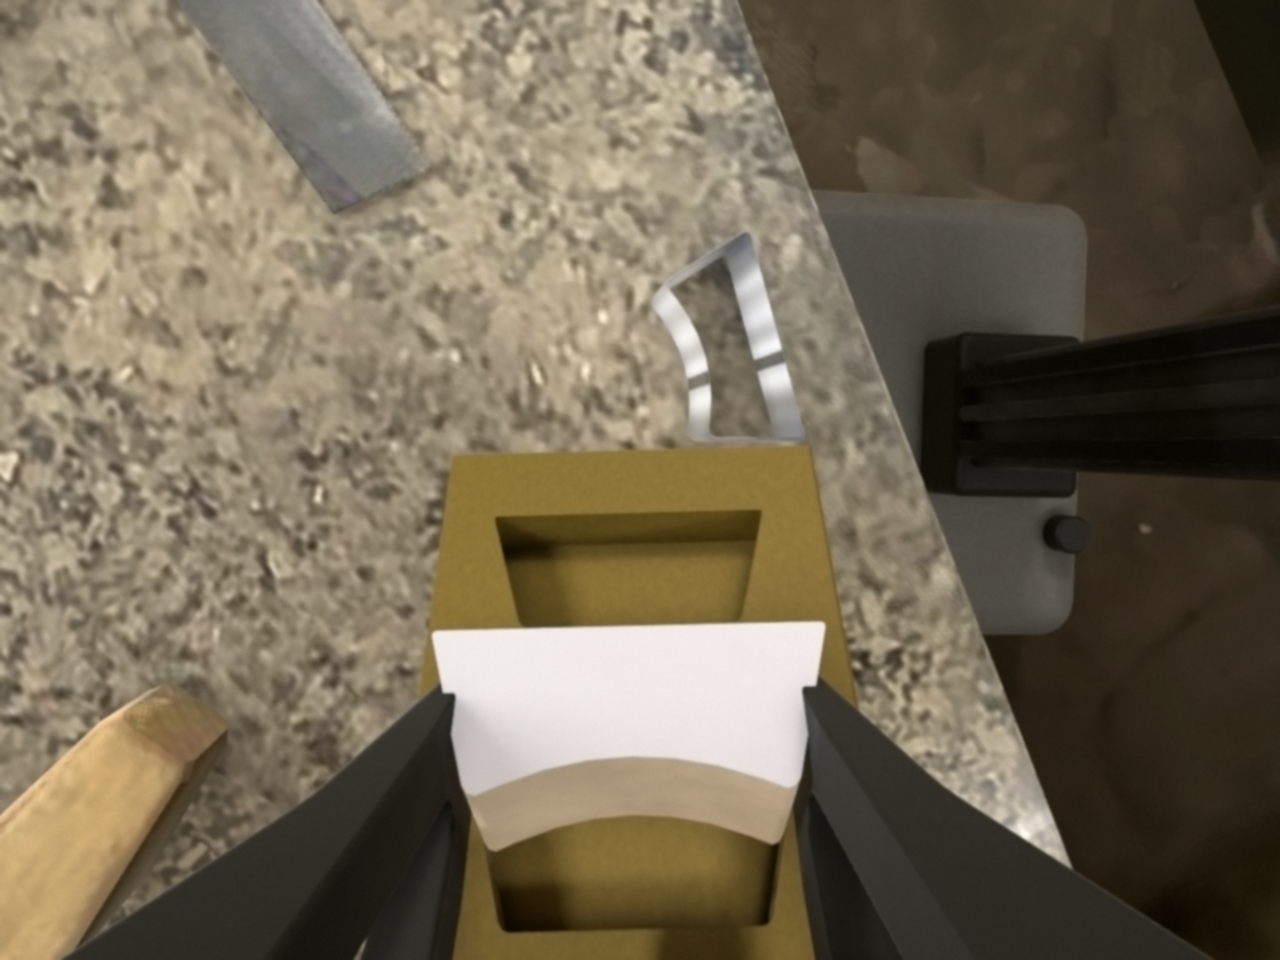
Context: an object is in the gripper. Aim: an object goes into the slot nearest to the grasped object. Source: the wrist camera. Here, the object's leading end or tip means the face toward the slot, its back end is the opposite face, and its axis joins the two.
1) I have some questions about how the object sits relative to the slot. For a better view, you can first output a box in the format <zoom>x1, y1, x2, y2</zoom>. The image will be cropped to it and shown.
<zoom>470, 380, 1050, 960</zoom>
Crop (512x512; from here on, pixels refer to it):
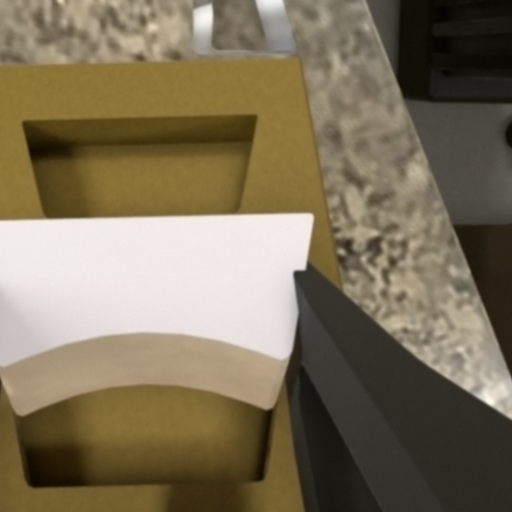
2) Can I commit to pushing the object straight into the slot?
Yes. It's lined up and straight, so push it straight in.
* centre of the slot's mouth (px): (145, 406)
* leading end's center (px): (143, 341)
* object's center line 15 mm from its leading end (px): (141, 296)
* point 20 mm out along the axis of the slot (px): (142, 366)
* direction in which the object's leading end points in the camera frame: [0.01, 0.65, 0.76]
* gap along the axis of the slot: 28.0 mm
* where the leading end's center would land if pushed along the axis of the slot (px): (146, 401)
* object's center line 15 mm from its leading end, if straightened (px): (141, 299)
